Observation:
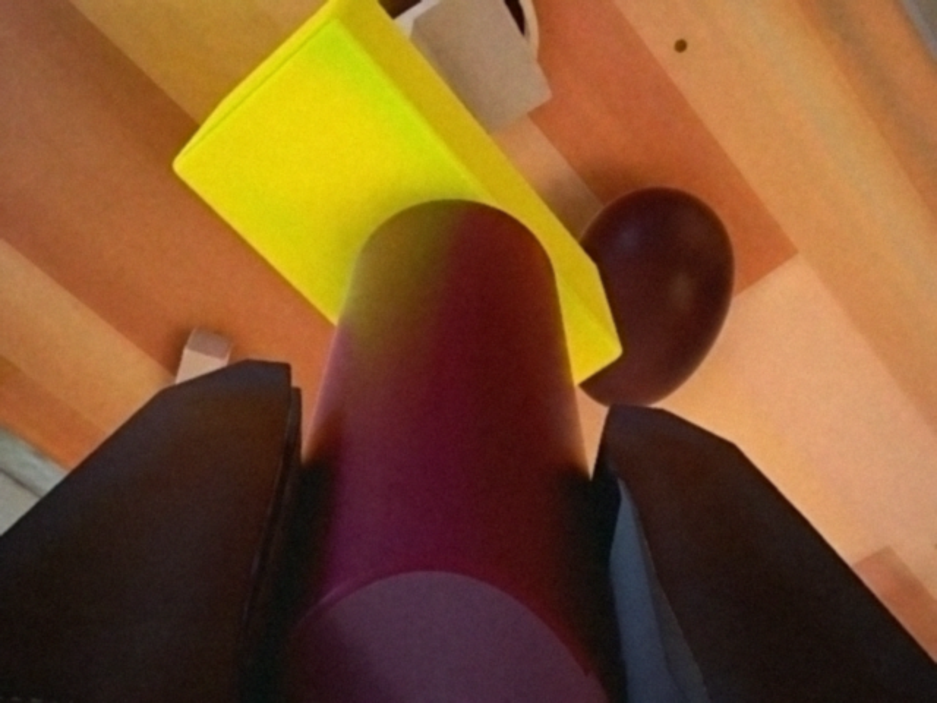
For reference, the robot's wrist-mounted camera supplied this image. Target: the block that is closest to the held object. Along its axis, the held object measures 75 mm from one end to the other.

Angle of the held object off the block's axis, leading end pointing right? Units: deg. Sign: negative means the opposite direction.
1.1
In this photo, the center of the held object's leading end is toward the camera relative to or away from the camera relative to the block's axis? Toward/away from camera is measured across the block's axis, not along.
Away
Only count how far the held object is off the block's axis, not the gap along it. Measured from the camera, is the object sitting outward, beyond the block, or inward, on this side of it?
Outward
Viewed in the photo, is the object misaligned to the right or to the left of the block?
Right
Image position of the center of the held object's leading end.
(453,293)
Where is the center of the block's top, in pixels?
(411,268)
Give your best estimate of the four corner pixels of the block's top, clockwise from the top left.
(164,168), (332,11), (628,355), (470,460)
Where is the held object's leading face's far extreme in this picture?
(447,379)
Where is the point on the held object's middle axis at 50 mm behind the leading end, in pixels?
(440,574)
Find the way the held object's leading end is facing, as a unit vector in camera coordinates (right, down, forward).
[0.01, -0.52, 0.85]
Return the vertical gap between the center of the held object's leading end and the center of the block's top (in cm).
0.34 cm
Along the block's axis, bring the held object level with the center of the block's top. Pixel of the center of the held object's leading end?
(453,281)
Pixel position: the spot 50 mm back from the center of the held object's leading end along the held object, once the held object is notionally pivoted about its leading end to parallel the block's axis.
(452,574)
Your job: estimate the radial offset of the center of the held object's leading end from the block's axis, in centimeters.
0.59 cm
